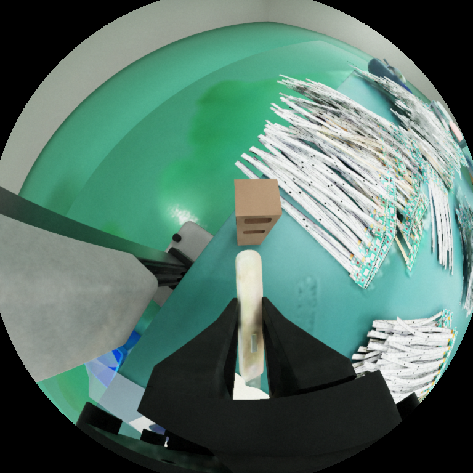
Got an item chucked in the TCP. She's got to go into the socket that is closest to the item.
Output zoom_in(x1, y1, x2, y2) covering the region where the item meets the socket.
zoom_in(160, 210, 340, 390)
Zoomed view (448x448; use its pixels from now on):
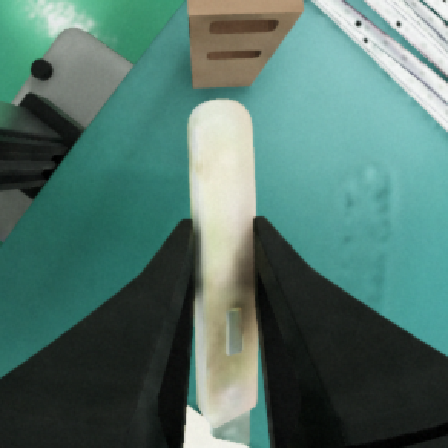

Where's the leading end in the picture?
x=218, y=100

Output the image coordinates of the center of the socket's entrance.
x=243, y=27

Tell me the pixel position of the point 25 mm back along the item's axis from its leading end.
x=222, y=191

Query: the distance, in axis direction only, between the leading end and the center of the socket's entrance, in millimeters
19.4 mm

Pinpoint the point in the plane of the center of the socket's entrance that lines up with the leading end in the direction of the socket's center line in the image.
x=215, y=32

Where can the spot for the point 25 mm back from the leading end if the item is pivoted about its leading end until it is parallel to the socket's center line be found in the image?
x=222, y=191

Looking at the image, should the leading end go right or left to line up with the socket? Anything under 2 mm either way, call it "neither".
right

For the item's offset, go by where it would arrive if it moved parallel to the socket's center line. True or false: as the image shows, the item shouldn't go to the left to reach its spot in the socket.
True

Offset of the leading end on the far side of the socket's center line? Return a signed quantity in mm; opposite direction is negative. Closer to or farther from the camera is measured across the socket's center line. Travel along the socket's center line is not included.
3.4

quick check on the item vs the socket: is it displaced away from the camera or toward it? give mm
away from the camera, 3.4 mm

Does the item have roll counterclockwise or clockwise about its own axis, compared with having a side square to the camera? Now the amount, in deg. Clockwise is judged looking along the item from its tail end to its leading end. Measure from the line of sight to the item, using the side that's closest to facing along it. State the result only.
clockwise, 24 degrees

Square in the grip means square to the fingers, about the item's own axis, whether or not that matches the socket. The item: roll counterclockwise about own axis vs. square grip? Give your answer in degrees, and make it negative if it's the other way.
-23

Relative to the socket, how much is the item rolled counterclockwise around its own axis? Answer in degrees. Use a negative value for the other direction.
-20

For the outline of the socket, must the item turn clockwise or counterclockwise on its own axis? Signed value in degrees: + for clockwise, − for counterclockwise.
-20

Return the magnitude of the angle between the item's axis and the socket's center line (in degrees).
0 degrees
